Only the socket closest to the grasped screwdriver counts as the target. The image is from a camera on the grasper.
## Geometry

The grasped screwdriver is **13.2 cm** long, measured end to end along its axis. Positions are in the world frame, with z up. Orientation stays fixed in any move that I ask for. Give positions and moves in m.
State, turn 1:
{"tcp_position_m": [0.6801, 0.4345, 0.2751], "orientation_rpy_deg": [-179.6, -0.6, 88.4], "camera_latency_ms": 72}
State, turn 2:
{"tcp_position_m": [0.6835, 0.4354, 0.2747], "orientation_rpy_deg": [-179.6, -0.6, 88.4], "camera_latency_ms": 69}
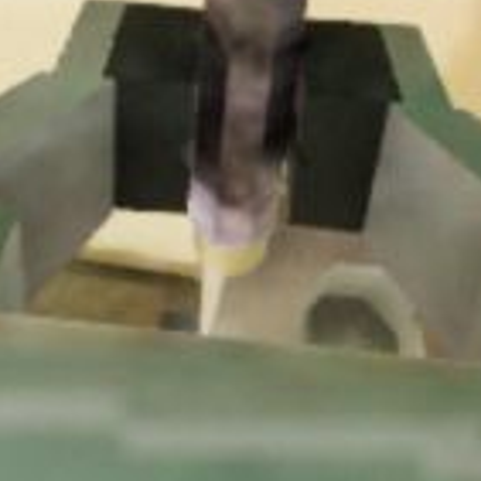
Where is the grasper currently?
[0.6835, 0.4354, 0.2747]

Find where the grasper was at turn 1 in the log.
[0.6801, 0.4345, 0.2751]

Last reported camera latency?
69 ms
